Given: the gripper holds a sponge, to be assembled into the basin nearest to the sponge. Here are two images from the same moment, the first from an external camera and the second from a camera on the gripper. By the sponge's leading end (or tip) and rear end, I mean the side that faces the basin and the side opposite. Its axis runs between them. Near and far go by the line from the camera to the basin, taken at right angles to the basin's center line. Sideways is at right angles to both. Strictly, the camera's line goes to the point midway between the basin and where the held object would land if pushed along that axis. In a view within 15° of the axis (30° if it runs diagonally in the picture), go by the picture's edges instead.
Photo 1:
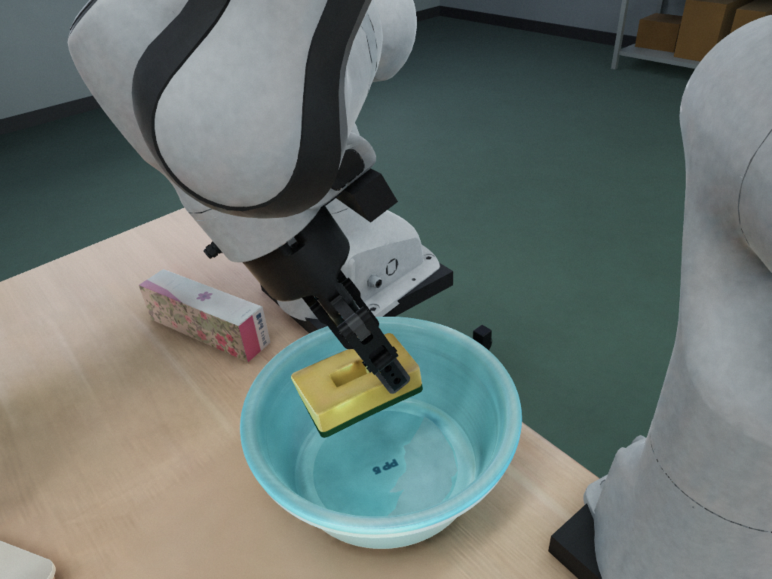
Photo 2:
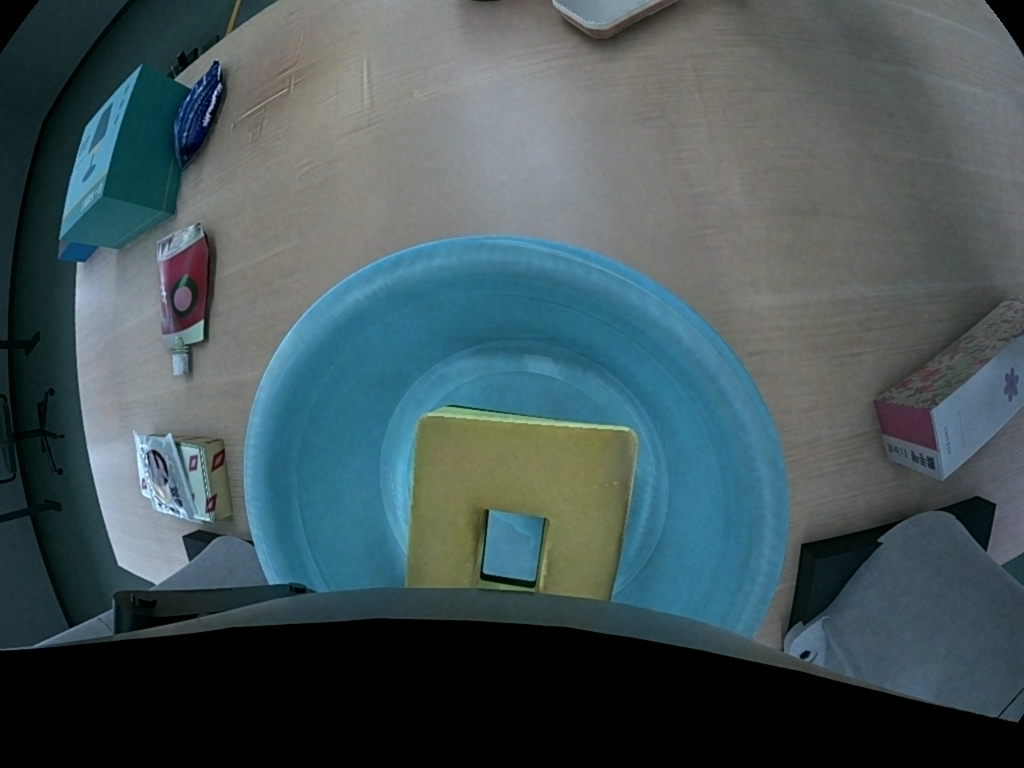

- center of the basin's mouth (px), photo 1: (380, 410)
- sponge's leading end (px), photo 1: (361, 394)
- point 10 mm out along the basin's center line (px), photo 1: (379, 402)
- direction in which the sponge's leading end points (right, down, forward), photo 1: [0.19, 0.84, 0.51]
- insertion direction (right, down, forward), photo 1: [0.06, 0.81, 0.59]
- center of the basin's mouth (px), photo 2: (475, 548)
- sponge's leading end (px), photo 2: (513, 545)
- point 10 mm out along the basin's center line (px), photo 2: (467, 559)
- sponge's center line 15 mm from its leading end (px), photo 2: (510, 561)
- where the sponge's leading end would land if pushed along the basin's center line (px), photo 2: (519, 534)
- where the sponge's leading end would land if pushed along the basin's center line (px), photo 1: (361, 401)
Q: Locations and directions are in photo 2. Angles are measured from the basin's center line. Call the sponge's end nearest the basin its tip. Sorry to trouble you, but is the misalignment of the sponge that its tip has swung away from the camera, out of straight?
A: Yes
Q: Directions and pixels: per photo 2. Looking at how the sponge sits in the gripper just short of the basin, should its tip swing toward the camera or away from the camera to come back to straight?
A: Its tip should swing 8° toward the camera.
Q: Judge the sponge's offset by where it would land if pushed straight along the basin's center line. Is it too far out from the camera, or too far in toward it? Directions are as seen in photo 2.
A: Too far in toward the camera, 16.5 mm.
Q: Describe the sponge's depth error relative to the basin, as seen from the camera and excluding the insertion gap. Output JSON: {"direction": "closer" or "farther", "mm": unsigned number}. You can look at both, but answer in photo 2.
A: {"direction": "closer", "mm": 16.5}
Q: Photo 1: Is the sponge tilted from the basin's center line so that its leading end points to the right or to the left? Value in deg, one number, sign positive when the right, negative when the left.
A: 7
